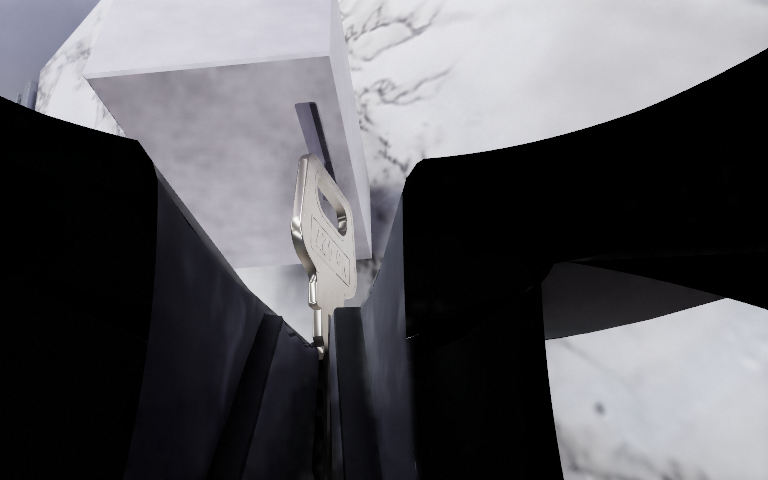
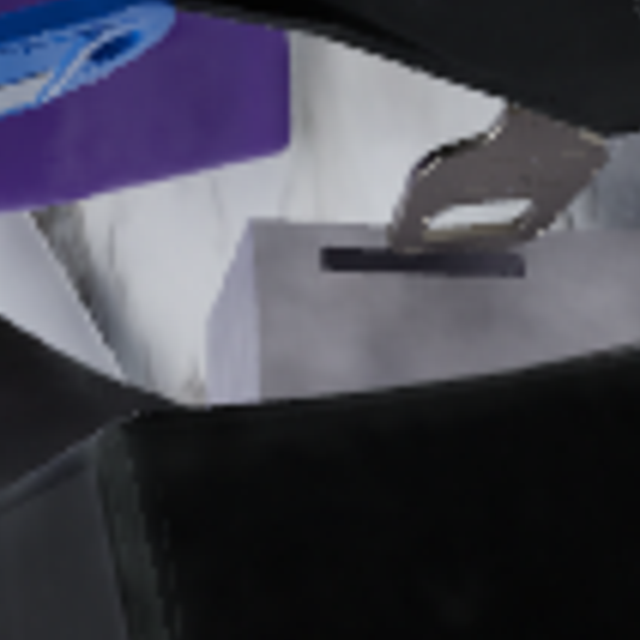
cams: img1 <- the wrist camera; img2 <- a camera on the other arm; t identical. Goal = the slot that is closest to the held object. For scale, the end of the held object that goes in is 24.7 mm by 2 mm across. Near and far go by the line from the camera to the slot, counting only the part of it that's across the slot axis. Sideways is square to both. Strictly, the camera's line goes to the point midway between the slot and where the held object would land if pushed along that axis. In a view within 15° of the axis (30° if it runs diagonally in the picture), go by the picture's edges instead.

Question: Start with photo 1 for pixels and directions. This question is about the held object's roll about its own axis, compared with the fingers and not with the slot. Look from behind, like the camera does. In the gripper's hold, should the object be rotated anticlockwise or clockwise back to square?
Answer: It should be rotated clockwise by 20 degrees.

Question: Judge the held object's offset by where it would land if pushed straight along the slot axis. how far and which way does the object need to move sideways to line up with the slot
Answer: 2 mm left

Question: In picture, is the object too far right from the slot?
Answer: Yes

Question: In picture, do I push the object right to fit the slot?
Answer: No

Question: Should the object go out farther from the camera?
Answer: No

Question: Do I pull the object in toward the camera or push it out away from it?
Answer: Pull it in toward the camera, 3 mm.

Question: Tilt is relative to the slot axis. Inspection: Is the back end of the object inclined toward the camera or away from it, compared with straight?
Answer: The back end is inclined 6° away from the camera.

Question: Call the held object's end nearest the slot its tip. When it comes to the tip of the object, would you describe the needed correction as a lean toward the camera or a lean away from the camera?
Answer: Away

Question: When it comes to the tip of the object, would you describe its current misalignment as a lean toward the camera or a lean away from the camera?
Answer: Toward

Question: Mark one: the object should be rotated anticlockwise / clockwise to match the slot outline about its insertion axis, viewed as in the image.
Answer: clockwise

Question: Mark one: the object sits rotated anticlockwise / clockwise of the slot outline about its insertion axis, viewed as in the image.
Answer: anticlockwise

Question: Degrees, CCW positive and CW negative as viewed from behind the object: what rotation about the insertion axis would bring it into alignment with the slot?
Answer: -11°
